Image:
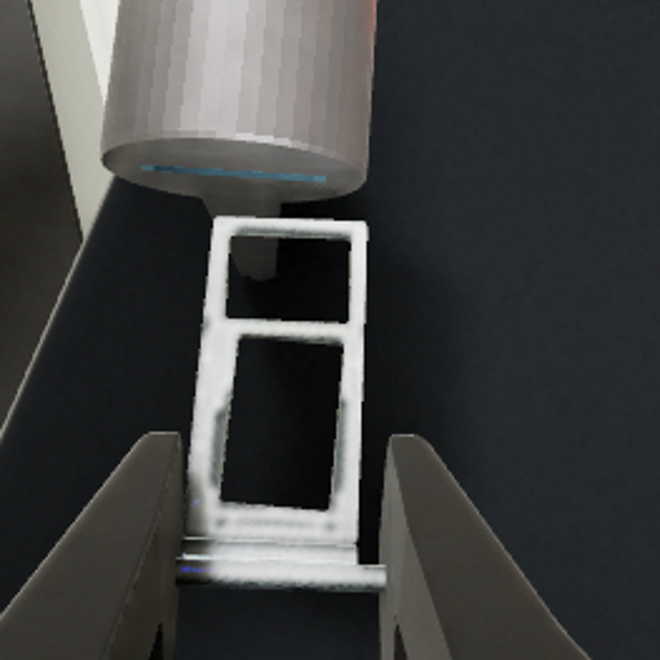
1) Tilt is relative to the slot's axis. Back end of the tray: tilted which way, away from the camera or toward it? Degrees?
Toward the camera, 8°
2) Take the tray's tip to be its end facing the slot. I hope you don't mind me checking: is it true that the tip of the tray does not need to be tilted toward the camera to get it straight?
No
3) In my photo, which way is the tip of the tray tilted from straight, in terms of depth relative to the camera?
Away from the camera
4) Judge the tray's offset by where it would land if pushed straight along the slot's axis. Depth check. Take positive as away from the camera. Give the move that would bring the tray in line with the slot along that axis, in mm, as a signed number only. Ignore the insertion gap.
+3.1
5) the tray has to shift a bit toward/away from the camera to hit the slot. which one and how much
away, 3.1 mm
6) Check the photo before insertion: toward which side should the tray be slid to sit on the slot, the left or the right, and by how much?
The left, 5.9 mm
